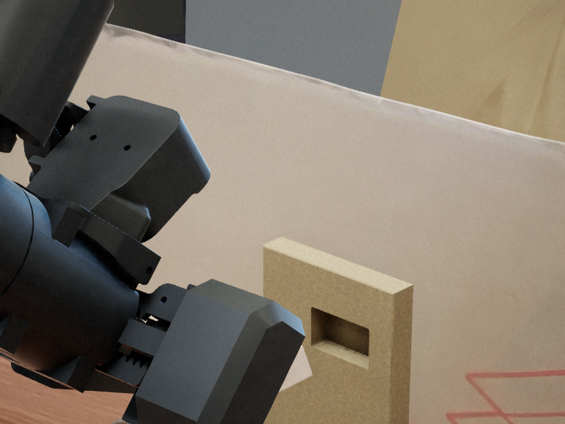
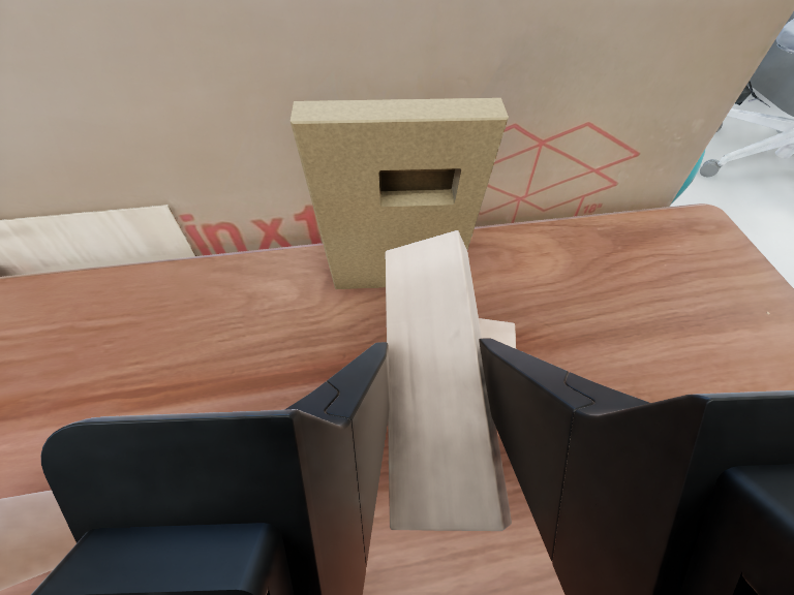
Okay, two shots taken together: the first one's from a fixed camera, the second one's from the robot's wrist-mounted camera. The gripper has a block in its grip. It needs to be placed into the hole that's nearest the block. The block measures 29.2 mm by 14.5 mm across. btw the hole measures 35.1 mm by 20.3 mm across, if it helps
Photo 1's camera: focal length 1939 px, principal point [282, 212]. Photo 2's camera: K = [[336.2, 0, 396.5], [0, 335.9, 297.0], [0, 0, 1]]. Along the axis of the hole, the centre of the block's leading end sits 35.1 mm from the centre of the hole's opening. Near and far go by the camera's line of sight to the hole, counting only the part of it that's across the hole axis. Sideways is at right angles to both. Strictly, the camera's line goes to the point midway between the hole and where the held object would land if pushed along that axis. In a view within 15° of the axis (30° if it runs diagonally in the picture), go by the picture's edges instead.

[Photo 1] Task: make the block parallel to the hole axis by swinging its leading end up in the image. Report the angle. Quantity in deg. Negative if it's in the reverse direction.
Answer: 0

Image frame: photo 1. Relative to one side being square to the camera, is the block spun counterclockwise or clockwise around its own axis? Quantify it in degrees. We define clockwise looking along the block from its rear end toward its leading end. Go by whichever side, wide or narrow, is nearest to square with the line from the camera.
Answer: Clockwise, 12°

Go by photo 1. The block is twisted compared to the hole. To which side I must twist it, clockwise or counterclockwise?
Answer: Clockwise
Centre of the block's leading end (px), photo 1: [286, 362]
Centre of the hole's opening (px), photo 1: [339, 337]
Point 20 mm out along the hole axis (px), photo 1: [310, 352]
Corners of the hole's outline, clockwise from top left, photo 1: [311, 306], [369, 329], [368, 369], [310, 346]
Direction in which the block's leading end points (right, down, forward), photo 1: [0.70, -0.29, 0.65]
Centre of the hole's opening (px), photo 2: [418, 188]
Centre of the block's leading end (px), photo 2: [426, 250]
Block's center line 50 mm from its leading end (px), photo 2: [437, 377]
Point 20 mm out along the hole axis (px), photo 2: [423, 222]
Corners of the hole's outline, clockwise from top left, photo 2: [378, 170], [462, 168], [454, 204], [380, 206]
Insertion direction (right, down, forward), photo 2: [-0.06, -0.86, 0.51]
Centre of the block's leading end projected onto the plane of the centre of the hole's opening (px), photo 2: [418, 188]
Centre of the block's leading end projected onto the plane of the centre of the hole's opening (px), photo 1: [339, 337]
